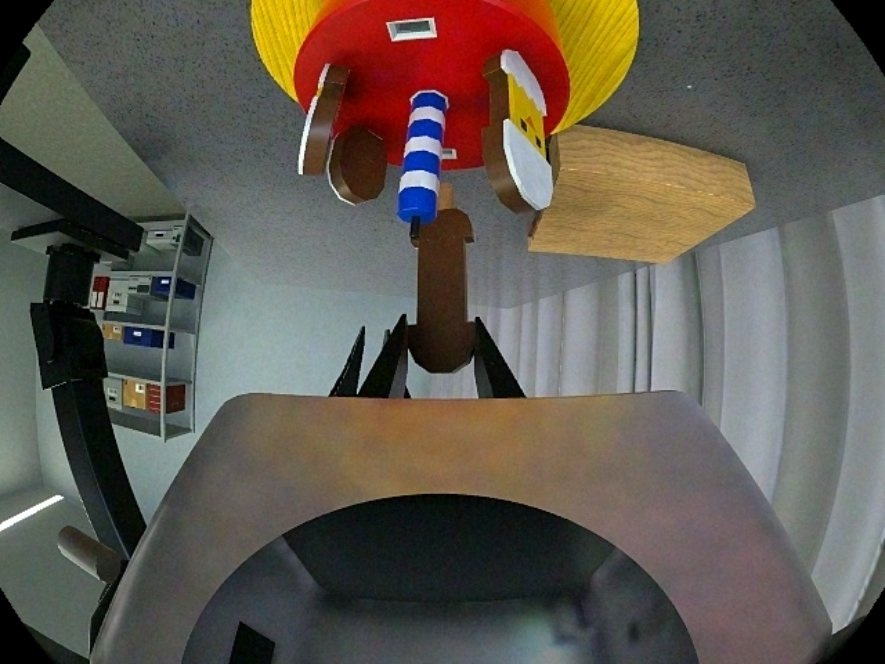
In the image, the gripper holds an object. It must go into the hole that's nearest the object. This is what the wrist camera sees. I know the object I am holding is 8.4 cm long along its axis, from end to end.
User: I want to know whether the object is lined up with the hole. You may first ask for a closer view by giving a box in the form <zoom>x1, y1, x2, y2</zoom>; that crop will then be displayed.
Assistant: <zoom>370, 130, 510, 270</zoom>
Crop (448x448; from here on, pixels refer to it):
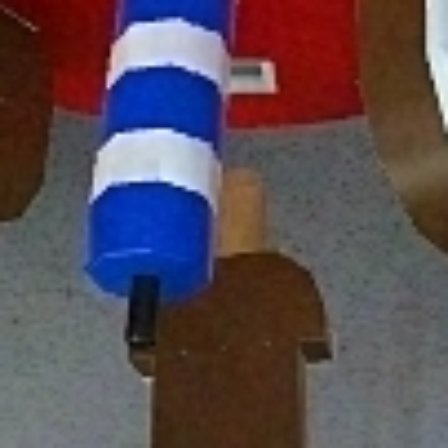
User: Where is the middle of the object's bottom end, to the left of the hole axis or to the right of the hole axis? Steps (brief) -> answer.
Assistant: Leading end at (230, 172), hole at (226, 77)
Gap along the axis ≈ 15.0 mm
Pushed straight in, it lands at (237, 86)
Its miss has a component of 11.9 px right
Scale that way ≈ 6.92 px/mm
Offset = 11.9 / 6.92 = 1.7 mm
Answer: right
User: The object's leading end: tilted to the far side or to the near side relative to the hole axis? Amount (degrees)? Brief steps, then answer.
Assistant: If it were straight, the object would be seen about 60° from end-on
It's seen about 56° from end-on
Its back end leans 60 - 56 = 4° to the near side, so its leading end points to the far side
Answer: far side, 4°
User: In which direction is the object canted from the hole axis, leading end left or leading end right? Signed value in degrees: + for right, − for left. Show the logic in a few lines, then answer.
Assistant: Leading end at (230, 172)
30 mm back along its center line: (231, 361)
If it were straight, that would be at (217, 368)
The difference has a component of 13.2 px right
At about 7.64 px/mm, that's 13.2 / 7.64 = 1.7 mm
Its back end leans asin(1.7 / 30) = 3° that way, so its leading end points left
Answer: -3
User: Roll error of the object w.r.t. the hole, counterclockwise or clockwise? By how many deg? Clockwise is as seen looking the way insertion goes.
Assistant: Unclear from this view: somewhere between 9° clockwise and 21° counterclockwise. A closer look or another angle would help.
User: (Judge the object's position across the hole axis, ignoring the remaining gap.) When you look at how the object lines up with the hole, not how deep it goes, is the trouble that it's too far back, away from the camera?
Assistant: Yes
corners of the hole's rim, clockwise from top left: (182, 66), (265, 65), (268, 87), (188, 88)
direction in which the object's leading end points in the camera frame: [0.00, -0.98, 0.18]
